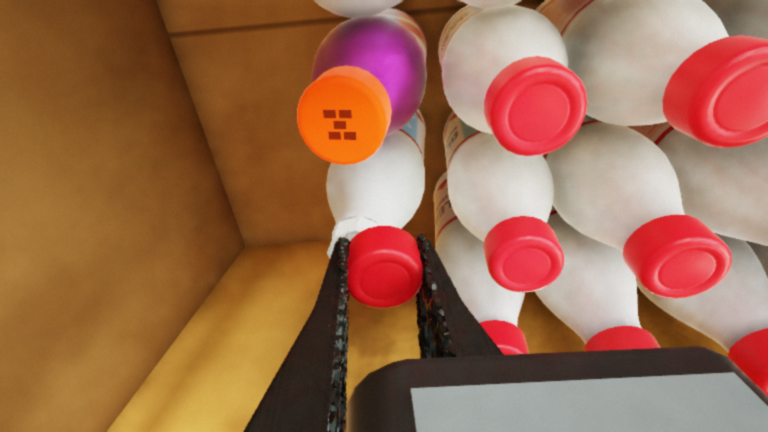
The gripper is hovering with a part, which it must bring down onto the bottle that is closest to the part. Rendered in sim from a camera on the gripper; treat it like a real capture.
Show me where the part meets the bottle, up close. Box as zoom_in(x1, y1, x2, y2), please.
zoom_in(280, 150, 490, 360)
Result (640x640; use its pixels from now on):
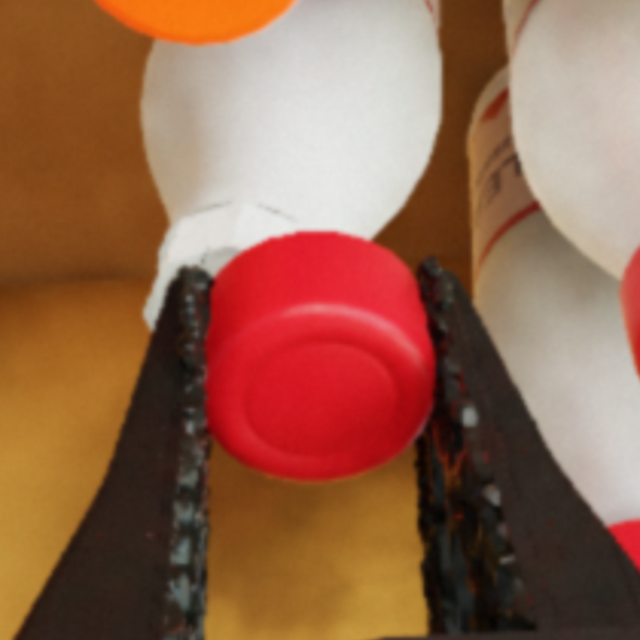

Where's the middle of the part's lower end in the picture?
(312, 325)

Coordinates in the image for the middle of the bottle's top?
(232, 321)

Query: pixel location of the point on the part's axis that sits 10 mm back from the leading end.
(317, 377)

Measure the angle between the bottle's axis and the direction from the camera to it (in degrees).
39.2 degrees

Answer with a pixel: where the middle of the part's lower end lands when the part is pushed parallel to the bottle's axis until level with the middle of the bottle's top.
(314, 310)

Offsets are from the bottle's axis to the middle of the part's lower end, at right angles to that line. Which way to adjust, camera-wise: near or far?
Far.

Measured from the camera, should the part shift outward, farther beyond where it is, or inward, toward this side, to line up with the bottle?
Outward

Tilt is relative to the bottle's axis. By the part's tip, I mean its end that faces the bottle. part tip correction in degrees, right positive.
9.7

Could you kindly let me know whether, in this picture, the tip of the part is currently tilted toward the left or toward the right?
The tip is tilted toward the left.

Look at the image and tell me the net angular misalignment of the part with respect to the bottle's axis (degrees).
9.7 degrees
